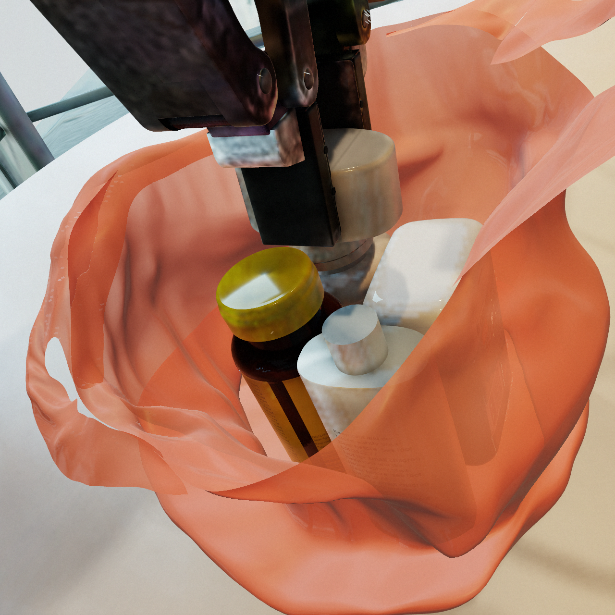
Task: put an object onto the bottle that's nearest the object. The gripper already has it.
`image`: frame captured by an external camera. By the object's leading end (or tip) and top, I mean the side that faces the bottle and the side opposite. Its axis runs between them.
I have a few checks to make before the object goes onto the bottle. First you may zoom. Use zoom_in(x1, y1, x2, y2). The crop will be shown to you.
zoom_in(200, 160, 430, 390)
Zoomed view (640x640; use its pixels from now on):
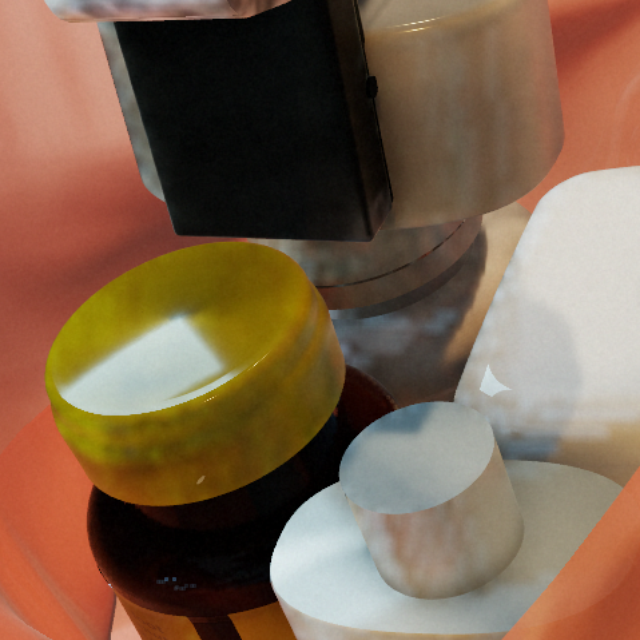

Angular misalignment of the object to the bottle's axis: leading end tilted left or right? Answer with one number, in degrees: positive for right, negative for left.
-7

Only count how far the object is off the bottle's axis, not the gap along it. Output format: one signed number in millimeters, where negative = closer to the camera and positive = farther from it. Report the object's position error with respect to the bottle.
8.9

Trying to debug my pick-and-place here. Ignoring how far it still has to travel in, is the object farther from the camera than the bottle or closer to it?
Farther
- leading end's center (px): (346, 152)
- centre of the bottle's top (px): (415, 456)
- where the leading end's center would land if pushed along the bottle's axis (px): (435, 396)
